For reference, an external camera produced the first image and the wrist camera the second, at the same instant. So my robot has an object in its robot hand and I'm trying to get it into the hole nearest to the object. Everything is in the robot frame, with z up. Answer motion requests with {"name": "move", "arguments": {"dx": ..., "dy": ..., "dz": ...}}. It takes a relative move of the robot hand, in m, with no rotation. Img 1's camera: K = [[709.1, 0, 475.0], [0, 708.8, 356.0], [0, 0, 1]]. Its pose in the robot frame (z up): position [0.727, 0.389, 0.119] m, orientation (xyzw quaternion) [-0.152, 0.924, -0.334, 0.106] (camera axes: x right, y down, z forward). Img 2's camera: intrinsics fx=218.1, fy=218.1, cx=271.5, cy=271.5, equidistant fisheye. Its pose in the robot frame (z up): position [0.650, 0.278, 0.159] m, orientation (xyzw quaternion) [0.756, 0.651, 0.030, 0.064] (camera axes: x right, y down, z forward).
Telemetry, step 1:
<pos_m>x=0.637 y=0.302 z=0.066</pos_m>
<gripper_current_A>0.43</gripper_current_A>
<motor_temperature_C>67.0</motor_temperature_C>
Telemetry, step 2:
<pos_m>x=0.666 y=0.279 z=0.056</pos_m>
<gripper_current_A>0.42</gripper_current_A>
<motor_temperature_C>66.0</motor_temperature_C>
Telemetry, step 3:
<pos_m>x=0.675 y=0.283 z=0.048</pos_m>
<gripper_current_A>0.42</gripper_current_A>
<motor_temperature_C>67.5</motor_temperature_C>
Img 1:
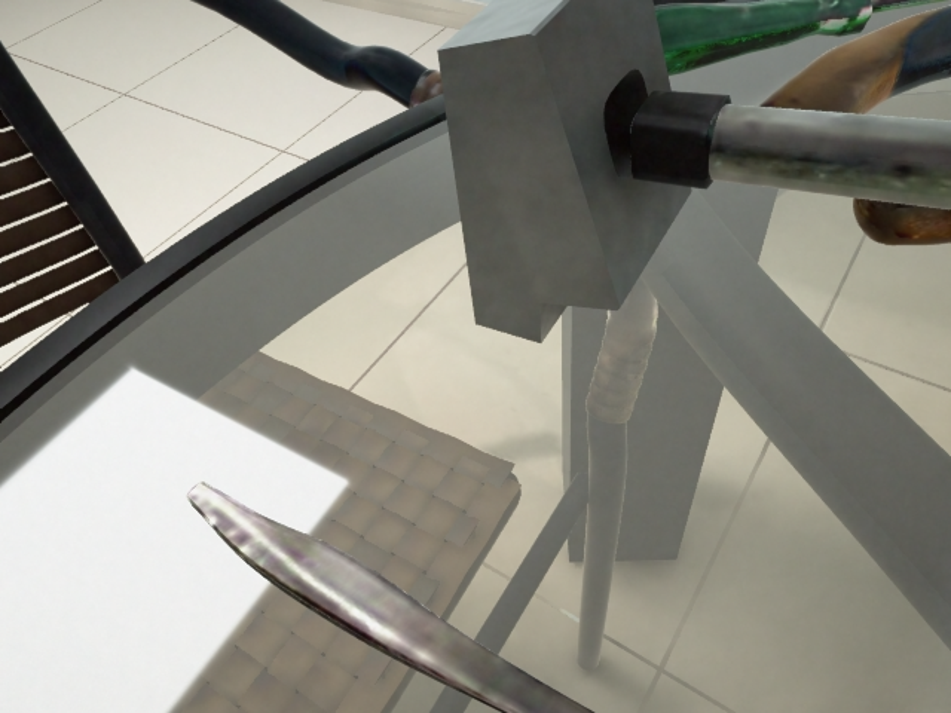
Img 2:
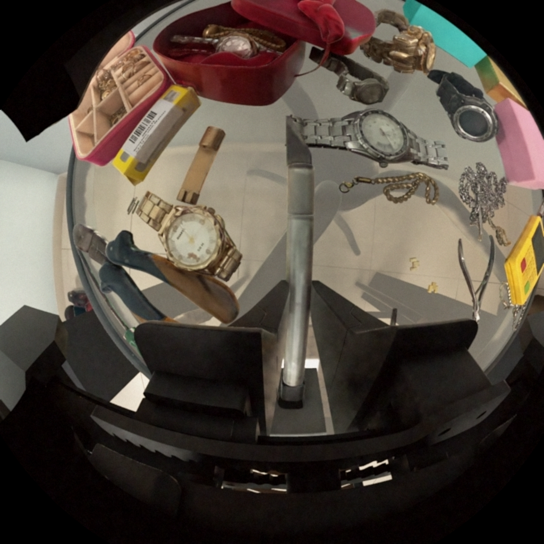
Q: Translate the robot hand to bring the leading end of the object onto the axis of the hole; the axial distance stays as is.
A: {"name": "move", "arguments": {"dx": 0.001, "dy": 0.000, "dz": 0.002}}
